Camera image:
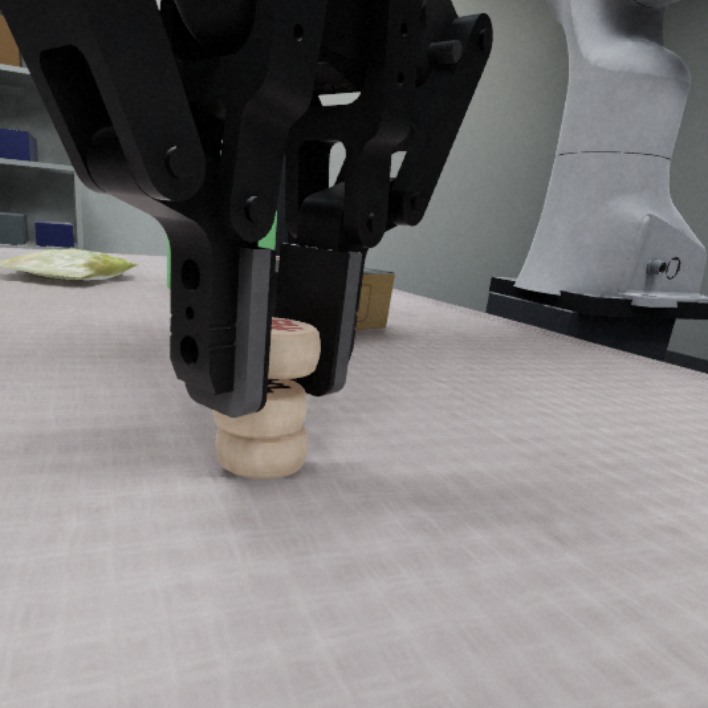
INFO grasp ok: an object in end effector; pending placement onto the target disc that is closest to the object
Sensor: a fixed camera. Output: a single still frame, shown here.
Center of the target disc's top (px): (260, 384)
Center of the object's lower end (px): (269, 367)
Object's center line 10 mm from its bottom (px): (272, 328)
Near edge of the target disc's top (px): (259, 398)
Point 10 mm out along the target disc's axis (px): (263, 346)
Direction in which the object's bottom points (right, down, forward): [-0.09, 0.94, 0.34]
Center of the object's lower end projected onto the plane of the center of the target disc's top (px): (268, 387)
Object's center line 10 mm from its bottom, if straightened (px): (272, 328)
